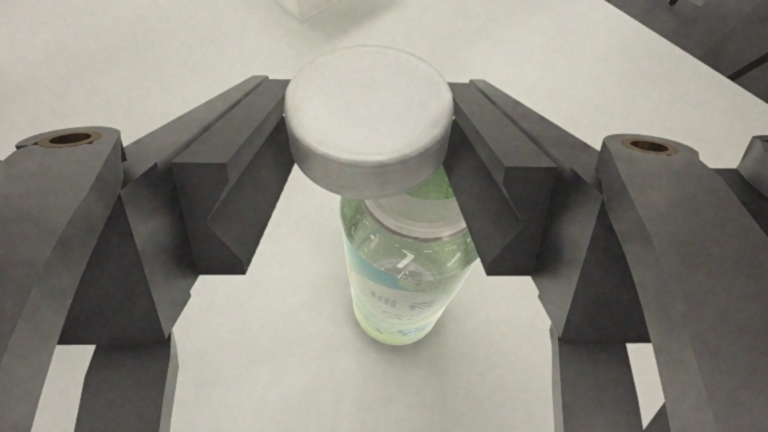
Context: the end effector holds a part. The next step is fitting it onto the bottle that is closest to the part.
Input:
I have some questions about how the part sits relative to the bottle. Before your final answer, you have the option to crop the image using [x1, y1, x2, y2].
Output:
[170, 0, 570, 400]
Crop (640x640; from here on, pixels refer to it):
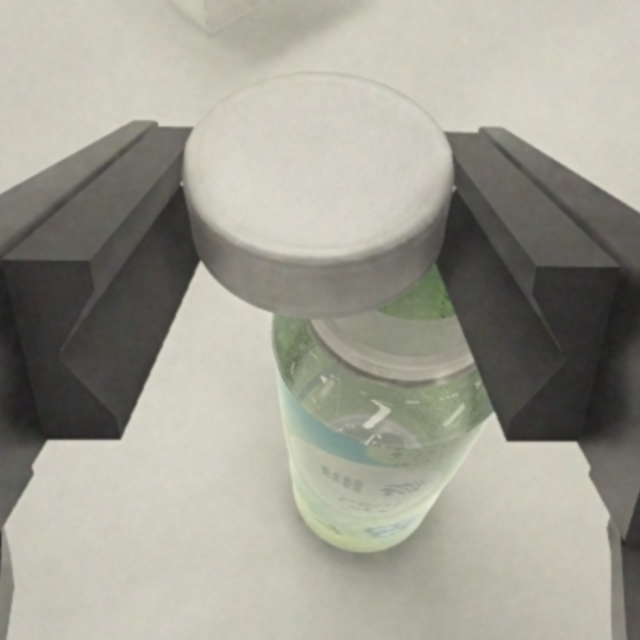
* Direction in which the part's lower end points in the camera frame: [-0.03, 0.52, 0.85]
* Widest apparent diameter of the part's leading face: 253 px
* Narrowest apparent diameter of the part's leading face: 190 px
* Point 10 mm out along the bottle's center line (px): [424, 203]
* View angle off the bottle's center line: 35 deg
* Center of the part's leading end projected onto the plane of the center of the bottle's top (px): [319, 242]
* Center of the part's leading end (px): [319, 215]
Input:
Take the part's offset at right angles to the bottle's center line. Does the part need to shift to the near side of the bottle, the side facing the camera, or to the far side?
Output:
far
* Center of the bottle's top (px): [416, 239]
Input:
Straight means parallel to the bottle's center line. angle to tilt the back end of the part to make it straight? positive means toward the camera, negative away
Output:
+6°
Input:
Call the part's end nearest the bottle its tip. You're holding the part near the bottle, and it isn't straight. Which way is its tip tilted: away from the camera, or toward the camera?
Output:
toward
